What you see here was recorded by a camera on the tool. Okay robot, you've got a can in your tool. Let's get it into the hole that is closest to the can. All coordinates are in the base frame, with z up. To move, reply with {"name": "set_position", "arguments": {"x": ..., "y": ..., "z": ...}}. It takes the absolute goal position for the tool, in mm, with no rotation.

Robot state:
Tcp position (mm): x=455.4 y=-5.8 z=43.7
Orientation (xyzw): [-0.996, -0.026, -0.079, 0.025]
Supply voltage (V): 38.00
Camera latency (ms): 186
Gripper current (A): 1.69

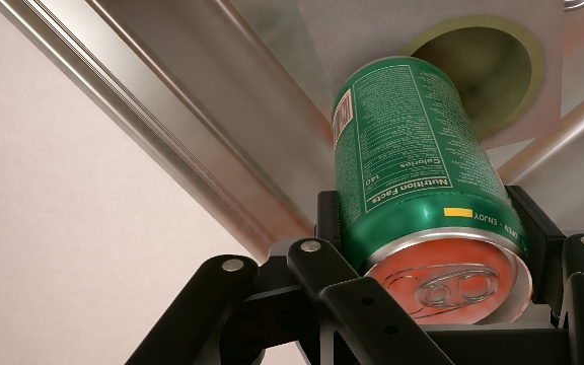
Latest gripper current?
1.69 A
